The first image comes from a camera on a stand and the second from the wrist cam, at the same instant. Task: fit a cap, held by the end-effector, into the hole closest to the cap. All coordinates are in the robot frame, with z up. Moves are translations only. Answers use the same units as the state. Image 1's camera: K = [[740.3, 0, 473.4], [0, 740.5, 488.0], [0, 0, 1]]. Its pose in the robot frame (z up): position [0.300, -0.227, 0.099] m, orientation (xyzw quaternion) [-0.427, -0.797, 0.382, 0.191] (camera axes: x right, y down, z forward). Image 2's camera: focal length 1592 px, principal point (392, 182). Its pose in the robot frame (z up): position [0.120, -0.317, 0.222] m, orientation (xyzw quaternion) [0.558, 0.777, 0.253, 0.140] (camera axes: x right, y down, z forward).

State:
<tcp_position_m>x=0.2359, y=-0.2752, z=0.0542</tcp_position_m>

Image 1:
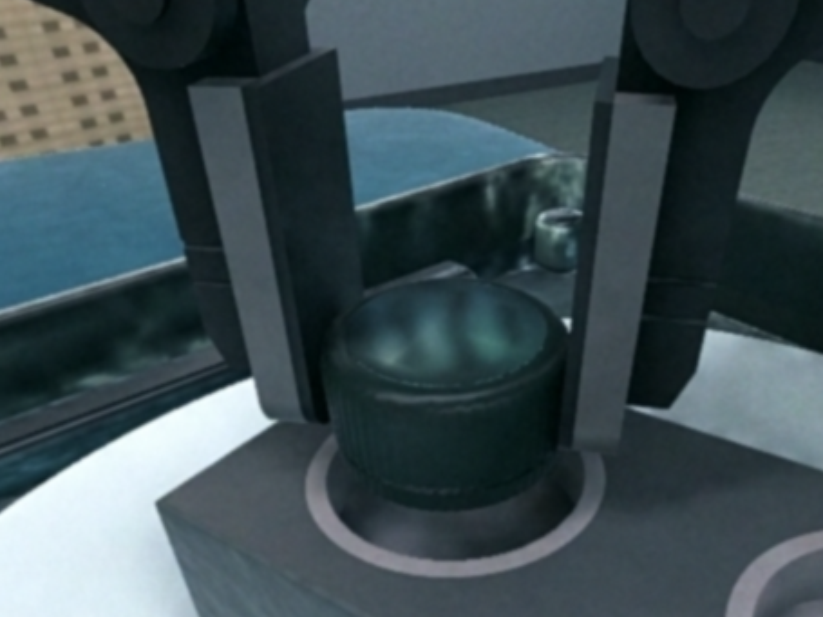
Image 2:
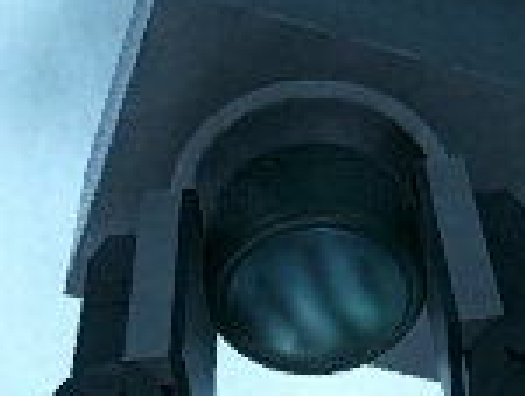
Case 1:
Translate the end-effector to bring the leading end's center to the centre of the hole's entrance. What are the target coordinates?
x=0.2357, y=-0.2748, z=0.0488
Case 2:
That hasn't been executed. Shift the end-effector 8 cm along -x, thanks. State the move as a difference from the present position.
x=-0.0800, y=0.0000, z=0.0000
